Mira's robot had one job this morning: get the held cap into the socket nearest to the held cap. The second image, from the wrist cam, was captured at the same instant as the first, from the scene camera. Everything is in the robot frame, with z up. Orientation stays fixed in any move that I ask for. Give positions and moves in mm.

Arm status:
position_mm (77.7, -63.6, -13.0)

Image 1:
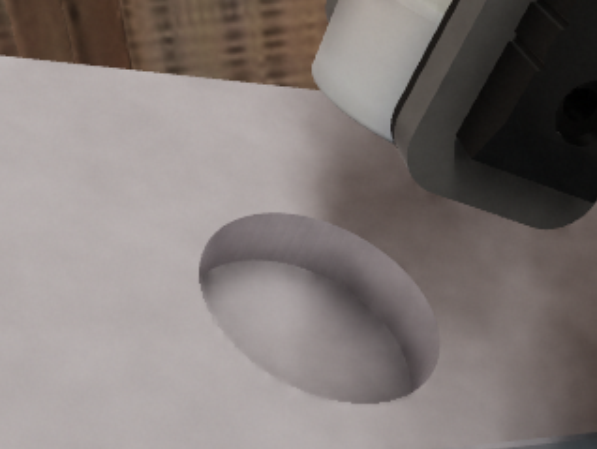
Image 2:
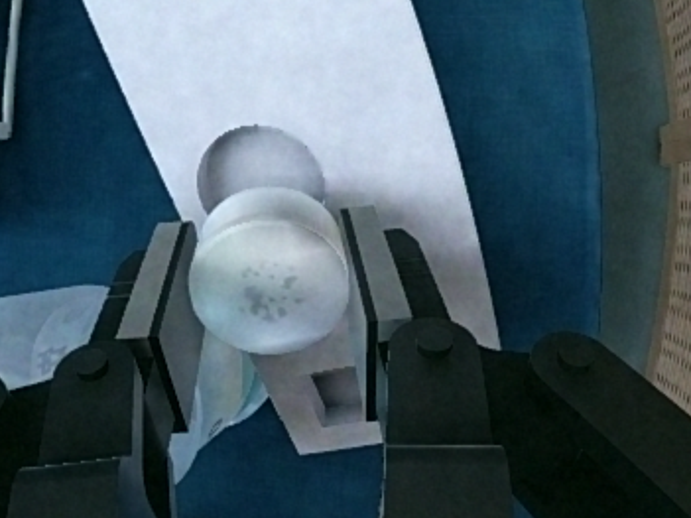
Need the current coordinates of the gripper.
(77.7, -63.6, -13.0)
